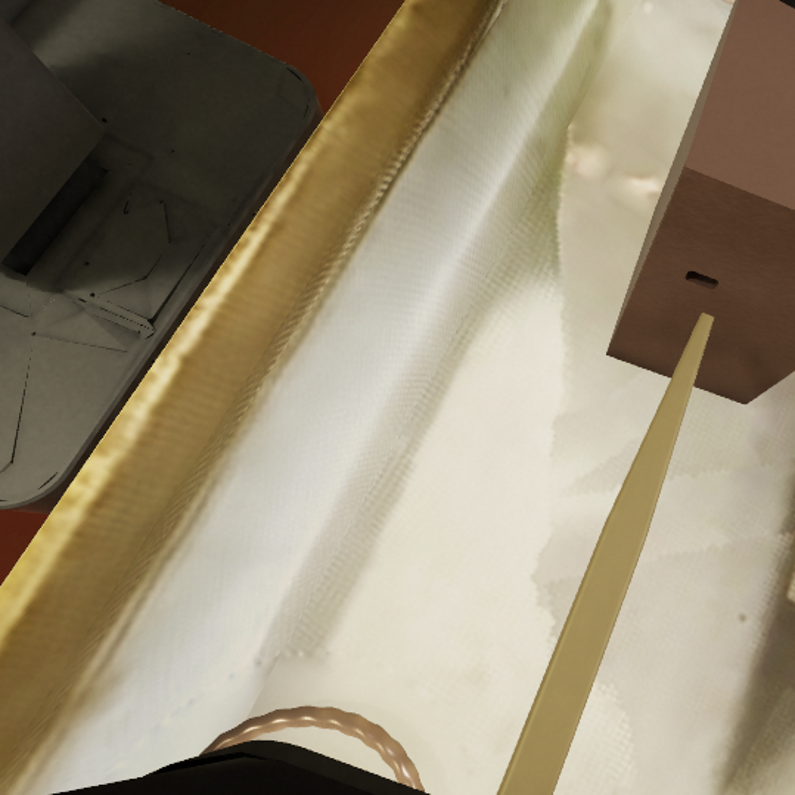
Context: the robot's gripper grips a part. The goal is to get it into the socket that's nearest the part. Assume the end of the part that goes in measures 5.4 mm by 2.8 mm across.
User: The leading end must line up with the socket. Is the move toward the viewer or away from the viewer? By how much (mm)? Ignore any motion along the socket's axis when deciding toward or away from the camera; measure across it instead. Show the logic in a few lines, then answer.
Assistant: Leading end at (707, 316), socket at (701, 280)
Gap along the axis ≈ 9.1 mm
Pushed straight in, it lands at (719, 274)
Its miss has a component of 10.2 px toward the viewer
Scale that way ≈ 2.95 px/mm
Offset = 10.2 / 2.95 = 3.5 mm
Final answer: 3.5 mm away

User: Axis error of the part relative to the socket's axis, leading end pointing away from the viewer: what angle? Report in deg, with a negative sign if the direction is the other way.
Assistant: 1

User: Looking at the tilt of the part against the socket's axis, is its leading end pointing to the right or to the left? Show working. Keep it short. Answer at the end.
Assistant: Leading end at (707, 316)
50 mm back along its center line: (607, 578)
If it were straight, that would be at (628, 586)
The difference has a component of 22.7 px to the left
At about 6.24 px/mm, that's 22.7 / 6.24 = 3.6 mm
Its back end leans asin(3.6 / 50) = 4° that way, so its leading end points to the right
Final answer: Right
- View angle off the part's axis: 60°
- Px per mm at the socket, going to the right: 5.2
